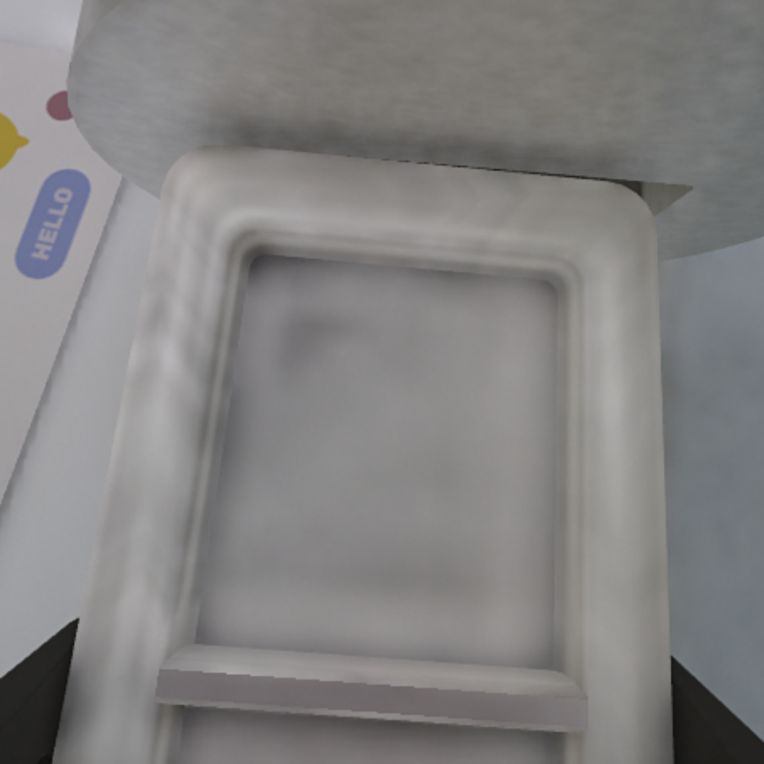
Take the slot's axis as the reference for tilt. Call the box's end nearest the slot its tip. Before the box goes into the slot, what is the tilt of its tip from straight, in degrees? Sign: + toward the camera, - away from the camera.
-3°
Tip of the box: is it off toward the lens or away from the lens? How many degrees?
Away from the lens, 3°
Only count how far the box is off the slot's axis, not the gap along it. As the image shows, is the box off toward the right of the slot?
No
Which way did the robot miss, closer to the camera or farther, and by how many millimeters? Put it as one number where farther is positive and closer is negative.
-11.8 mm
